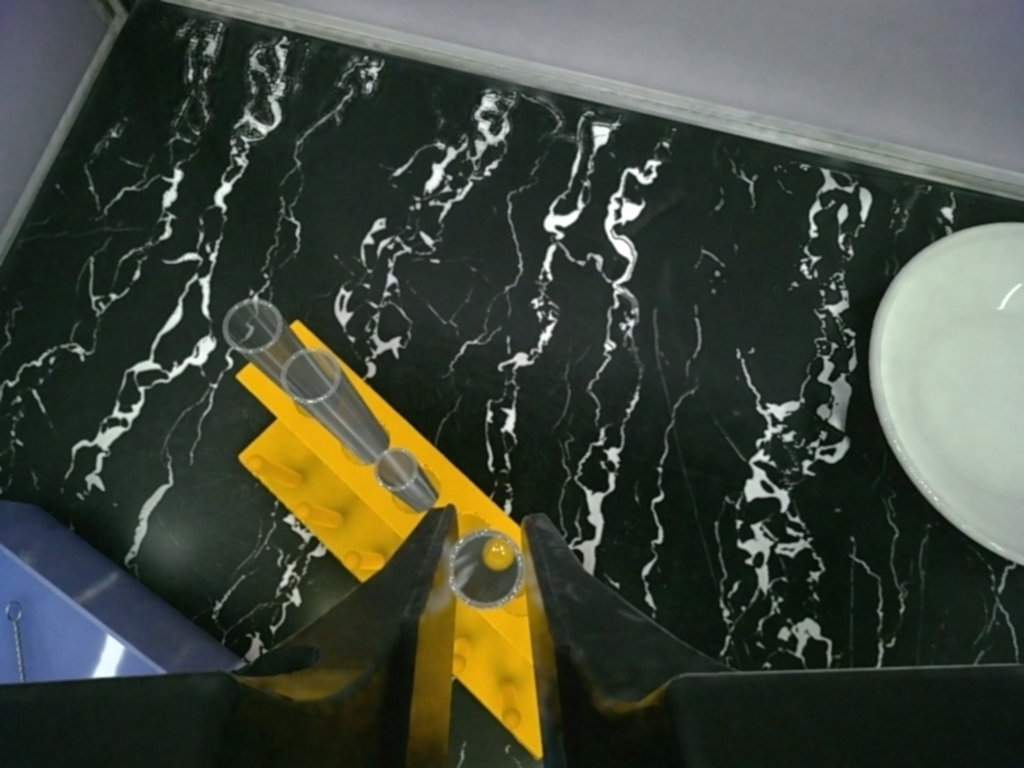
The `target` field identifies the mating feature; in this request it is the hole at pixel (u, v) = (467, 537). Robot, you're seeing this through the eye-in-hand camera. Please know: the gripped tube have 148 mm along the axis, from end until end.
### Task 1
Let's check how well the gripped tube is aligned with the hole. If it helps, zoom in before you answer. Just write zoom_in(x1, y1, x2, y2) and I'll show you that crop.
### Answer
zoom_in(410, 470, 580, 640)
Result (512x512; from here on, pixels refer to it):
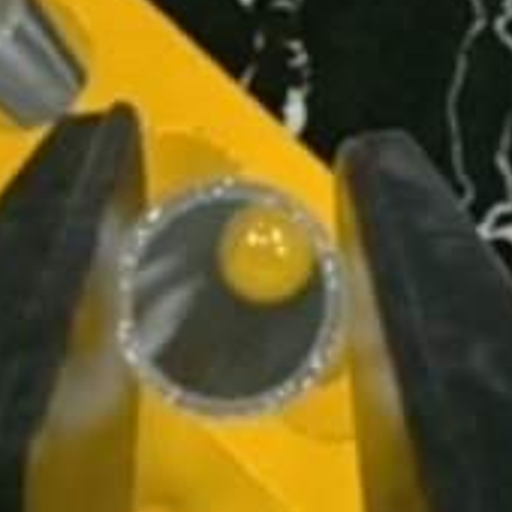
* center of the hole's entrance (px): (173, 204)
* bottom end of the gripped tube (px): (267, 250)
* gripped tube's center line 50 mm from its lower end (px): (260, 259)
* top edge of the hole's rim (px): (174, 127)
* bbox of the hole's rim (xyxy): [97, 127, 248, 283]
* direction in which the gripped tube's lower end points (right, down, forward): [0.00, 0.23, 0.97]

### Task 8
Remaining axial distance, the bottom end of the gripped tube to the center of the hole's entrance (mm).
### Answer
Can't tell exactly from nearly end-on: roughly 3 to 33 mm. A side view would help.
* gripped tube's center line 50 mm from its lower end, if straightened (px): (274, 242)
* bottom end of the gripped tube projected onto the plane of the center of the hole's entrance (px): (266, 252)
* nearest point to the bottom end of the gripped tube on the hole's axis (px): (169, 200)

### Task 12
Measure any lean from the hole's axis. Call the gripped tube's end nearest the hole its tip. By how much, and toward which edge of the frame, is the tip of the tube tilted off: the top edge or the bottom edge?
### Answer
2.2° toward the top edge

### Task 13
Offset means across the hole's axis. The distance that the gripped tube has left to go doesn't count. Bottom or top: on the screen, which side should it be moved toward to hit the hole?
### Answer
top

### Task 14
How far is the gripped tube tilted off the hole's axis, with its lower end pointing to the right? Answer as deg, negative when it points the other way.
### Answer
1.8

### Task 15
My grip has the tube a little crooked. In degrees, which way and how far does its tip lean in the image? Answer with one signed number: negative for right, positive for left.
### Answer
-1.8°
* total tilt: 2.9°
